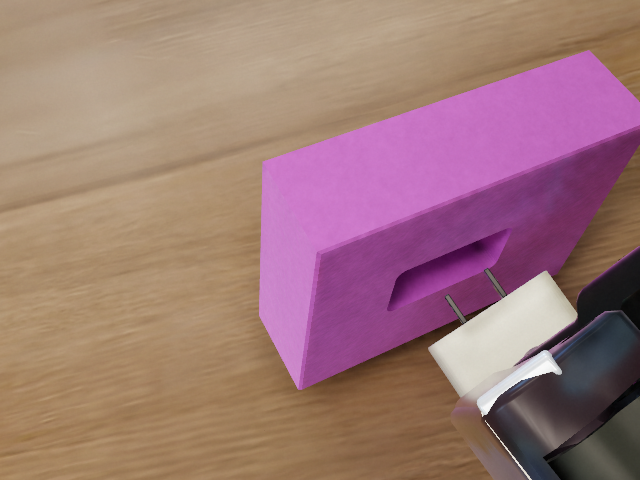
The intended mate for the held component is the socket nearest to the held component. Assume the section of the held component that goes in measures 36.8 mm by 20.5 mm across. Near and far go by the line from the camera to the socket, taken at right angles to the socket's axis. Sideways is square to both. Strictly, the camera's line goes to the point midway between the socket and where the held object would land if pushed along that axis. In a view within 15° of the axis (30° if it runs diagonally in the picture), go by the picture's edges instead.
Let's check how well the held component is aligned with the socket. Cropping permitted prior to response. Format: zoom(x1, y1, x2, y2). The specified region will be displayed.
zoom(350, 190, 610, 450)
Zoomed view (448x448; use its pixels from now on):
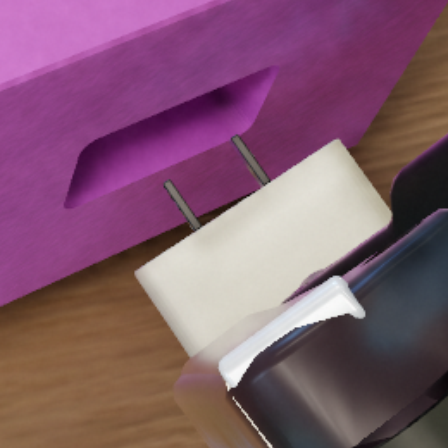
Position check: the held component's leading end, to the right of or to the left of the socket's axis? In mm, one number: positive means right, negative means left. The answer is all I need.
+1.7
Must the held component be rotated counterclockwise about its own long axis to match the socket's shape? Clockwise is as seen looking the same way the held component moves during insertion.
No
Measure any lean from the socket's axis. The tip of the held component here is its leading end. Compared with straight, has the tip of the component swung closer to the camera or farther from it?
closer
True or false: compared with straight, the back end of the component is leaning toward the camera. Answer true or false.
false
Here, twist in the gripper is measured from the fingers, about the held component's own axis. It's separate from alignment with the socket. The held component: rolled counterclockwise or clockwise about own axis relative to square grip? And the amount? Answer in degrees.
30° counterclockwise
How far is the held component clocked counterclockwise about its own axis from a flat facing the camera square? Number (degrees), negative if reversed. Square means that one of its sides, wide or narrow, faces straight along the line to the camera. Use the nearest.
-3
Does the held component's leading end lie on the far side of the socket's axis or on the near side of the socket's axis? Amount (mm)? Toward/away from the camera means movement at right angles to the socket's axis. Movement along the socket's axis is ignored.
3.1 mm to the near side
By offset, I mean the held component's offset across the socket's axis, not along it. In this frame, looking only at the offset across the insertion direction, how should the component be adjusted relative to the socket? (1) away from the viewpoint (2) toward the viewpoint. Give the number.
1
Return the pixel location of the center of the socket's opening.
x=171, y=138
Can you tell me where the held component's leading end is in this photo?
x=199, y=159
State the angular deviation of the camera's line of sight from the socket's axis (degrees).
69
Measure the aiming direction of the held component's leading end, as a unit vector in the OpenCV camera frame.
[-0.54, -0.82, 0.21]
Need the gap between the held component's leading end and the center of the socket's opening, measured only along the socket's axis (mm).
6.8
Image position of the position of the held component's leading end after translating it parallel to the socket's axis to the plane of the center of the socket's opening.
x=176, y=126
